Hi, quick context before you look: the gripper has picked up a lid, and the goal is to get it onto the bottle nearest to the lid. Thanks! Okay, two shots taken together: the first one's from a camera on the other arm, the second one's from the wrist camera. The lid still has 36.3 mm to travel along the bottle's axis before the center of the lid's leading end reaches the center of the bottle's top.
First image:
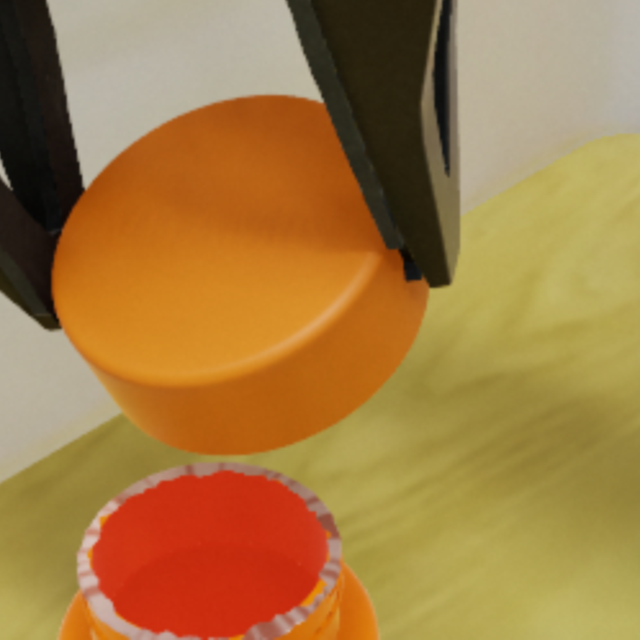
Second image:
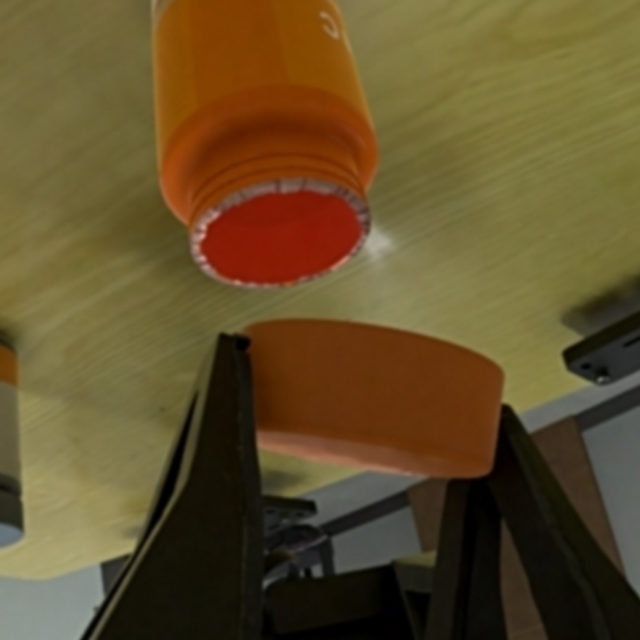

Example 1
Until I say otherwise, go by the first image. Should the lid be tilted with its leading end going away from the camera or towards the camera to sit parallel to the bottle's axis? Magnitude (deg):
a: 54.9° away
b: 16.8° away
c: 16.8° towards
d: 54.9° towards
c

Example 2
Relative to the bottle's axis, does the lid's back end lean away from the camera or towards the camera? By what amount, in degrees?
towards, 16.8°

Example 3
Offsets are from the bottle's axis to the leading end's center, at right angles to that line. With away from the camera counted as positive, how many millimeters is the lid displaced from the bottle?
11 mm

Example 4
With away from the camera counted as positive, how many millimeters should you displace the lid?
-11 mm

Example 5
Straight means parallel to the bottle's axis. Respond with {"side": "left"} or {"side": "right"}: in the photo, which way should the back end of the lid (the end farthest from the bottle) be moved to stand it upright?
{"side": "right"}

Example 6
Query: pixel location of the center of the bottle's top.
(210,547)

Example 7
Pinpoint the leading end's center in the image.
(261,304)

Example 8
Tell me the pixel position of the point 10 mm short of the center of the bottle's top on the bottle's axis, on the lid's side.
(206,498)

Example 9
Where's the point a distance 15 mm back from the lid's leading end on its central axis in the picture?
(225,241)

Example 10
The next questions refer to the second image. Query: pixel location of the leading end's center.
(371,359)

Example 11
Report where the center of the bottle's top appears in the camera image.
(283,240)

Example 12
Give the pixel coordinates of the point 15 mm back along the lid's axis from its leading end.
(358,438)

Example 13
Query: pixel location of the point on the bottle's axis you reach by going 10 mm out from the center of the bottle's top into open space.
(290,278)

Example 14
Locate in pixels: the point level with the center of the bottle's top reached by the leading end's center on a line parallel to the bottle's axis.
(335,206)

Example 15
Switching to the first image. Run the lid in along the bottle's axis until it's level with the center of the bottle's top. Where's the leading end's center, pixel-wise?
(271,491)
